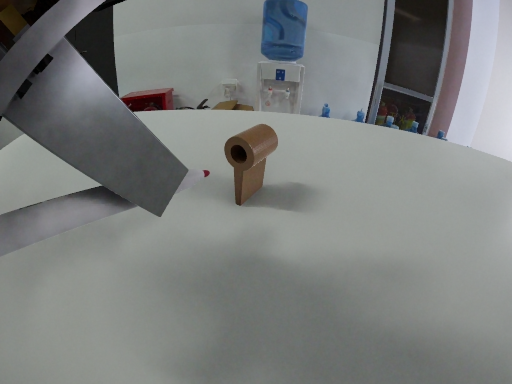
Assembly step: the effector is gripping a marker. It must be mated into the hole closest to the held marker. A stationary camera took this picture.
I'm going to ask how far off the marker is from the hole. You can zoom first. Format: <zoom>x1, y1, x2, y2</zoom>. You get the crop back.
<zoom>170, 120, 270, 220</zoom>
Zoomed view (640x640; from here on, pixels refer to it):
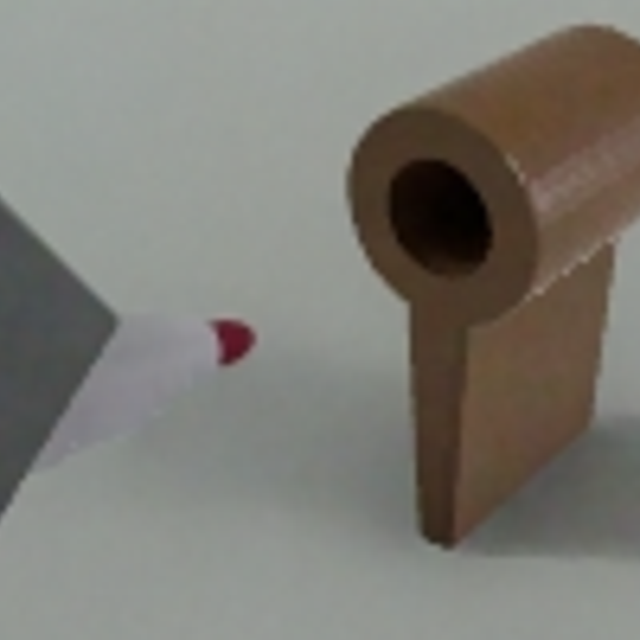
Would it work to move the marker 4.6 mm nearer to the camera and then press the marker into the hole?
No. Tilt the marker's rear end 12.0° toward the bottom of the picture and 10.7° further from the camera, pivoting on its leading end. Then make that move, and push it straight in.
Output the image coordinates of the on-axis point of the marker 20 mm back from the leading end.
(90, 377)
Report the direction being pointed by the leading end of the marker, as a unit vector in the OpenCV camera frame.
[0.49, -0.23, 0.84]
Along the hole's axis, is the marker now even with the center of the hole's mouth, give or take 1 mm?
No
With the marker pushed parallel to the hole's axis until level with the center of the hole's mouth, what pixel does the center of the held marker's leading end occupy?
(410, 236)
